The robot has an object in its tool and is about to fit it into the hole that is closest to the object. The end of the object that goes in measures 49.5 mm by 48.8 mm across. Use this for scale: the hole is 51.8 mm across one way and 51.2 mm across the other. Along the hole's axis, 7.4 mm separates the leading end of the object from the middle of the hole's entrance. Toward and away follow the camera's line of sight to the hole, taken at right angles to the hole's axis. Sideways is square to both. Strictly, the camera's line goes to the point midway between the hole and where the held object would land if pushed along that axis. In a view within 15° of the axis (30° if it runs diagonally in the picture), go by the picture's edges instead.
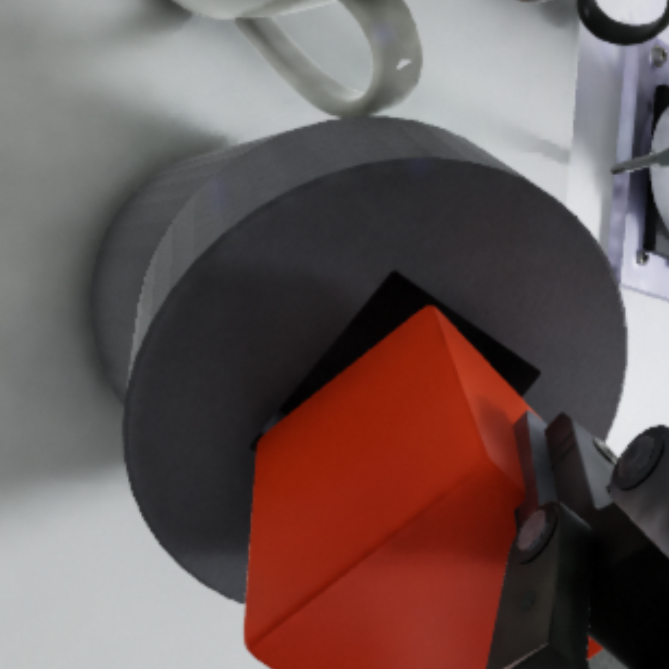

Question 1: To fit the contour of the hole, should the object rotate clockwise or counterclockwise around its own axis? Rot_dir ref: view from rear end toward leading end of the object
counterclockwise

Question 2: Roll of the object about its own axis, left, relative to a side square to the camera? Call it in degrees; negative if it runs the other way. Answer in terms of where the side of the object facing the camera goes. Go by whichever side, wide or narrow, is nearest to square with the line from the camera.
28

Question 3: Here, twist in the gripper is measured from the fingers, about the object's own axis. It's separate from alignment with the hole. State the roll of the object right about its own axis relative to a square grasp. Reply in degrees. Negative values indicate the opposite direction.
11

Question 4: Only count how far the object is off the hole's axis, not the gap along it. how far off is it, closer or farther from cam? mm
farther, 2.0 mm

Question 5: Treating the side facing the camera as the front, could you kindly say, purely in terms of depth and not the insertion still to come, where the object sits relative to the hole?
Behind it

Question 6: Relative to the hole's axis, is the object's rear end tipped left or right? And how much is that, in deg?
8° left

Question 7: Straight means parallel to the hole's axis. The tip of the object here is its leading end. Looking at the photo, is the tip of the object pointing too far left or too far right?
It's pointing too far right.
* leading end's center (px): [411, 435]
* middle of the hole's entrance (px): [403, 408]
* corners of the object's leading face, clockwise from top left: [255, 439], [429, 299], [554, 431], [394, 555]
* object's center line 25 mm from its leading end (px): [429, 517]
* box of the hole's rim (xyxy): [247, 268, 542, 530]
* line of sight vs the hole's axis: 38°
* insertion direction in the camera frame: [-0.31, -0.27, 0.91]
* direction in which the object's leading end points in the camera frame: [-0.18, -0.31, 0.93]
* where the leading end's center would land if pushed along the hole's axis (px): [402, 416]
